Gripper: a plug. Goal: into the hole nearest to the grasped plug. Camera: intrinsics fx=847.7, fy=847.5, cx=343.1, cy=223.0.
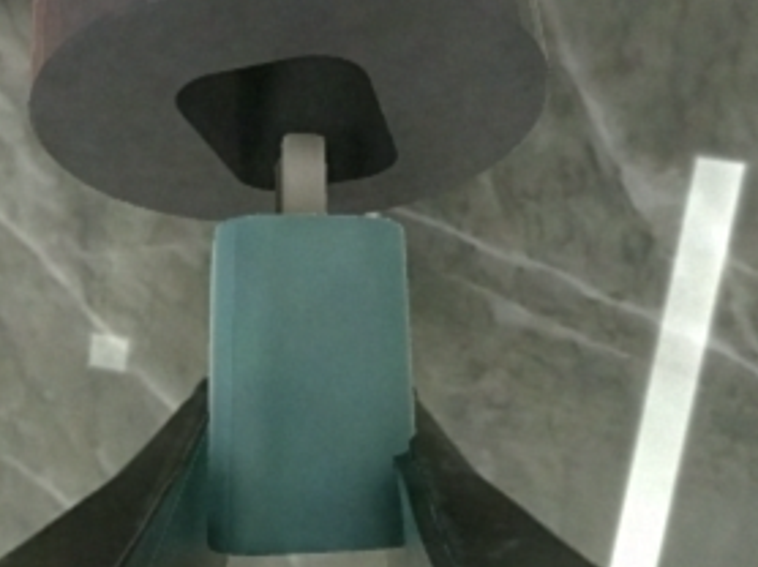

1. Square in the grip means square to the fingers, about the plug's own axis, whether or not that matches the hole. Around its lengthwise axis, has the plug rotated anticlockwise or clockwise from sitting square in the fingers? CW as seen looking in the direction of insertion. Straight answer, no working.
Clockwise
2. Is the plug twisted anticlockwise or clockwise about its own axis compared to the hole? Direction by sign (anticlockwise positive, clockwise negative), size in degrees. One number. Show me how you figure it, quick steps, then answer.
Across its leading end, its midline runs from [278, 147] to [317, 148]
Matched to the hole, that would run from [279, 149] to [317, 146]
So it's rolled about 22° clockwise
So: -22
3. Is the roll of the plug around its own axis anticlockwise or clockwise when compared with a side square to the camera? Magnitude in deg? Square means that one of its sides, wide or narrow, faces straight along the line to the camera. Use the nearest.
7 degrees clockwise
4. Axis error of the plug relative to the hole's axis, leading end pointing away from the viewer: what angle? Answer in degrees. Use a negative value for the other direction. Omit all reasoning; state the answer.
-8
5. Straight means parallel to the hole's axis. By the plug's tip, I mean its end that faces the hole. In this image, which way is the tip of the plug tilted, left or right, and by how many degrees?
Right, 3 degrees
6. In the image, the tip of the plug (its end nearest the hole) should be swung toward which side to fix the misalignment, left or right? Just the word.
left
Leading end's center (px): [298, 148]
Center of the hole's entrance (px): [296, 133]
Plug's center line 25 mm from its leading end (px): [300, 302]
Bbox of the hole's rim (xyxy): [176, 54, 398, 191]
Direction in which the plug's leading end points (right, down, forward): [-0.02, -0.97, 0.23]
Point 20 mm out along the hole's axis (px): [304, 249]
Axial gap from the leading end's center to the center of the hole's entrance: 2.7 mm
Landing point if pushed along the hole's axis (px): [297, 132]
